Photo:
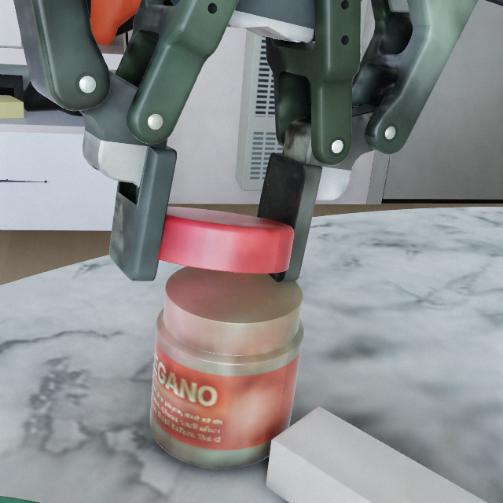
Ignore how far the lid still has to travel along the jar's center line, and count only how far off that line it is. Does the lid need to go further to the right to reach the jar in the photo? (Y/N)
Y
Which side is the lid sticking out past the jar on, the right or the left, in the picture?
left
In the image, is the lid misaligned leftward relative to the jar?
Yes
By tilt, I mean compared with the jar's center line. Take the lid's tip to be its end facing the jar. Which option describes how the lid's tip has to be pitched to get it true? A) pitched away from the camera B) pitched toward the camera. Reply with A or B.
A
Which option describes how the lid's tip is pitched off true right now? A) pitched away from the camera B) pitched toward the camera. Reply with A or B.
B
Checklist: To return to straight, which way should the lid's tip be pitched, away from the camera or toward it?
The tip should be pitched 16° away from the camera.
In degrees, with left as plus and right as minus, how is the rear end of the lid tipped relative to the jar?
-3°
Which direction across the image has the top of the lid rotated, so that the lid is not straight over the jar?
Right
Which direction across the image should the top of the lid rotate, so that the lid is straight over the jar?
Left
